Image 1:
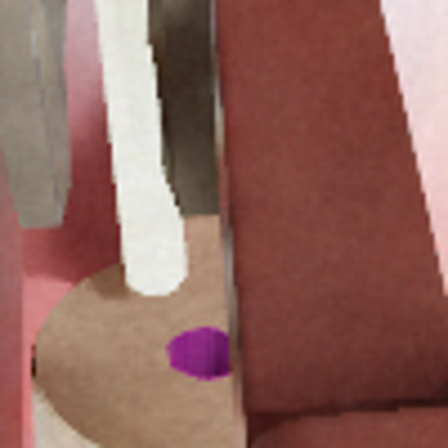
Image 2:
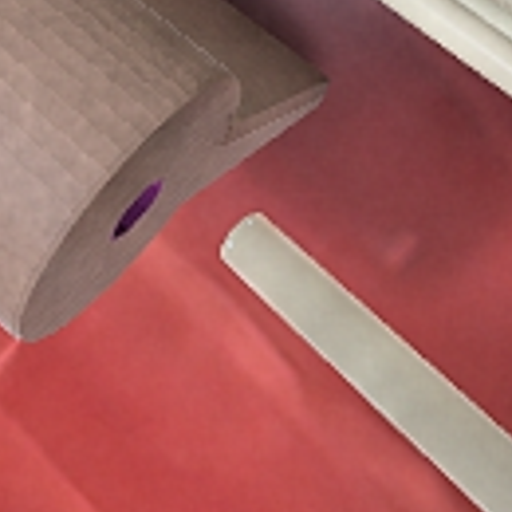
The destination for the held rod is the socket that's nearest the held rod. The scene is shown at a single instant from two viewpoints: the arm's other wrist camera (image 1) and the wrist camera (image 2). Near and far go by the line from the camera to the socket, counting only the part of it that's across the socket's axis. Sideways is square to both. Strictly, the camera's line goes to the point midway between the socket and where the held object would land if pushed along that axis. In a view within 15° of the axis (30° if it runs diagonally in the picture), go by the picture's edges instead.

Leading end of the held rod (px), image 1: (155, 271)
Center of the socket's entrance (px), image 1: (206, 353)
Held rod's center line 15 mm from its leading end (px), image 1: (145, 152)
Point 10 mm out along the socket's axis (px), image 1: (209, 260)
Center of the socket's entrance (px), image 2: (137, 210)
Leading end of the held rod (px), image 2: (241, 236)
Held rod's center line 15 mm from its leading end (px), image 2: (380, 365)
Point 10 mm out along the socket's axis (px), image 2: (225, 287)
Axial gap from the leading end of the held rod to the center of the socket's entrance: 8.6 mm
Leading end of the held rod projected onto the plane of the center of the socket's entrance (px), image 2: (164, 171)
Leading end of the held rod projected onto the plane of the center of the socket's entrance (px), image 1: (155, 351)

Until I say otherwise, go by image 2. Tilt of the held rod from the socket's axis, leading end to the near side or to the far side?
Far side

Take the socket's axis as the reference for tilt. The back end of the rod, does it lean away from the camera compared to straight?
No

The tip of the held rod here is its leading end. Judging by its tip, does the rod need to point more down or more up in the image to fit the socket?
down

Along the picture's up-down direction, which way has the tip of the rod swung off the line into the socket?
Upward

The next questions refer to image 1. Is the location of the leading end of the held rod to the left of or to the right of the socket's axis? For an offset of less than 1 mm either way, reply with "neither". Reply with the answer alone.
Left

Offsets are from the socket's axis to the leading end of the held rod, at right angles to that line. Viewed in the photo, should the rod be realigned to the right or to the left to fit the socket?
Right
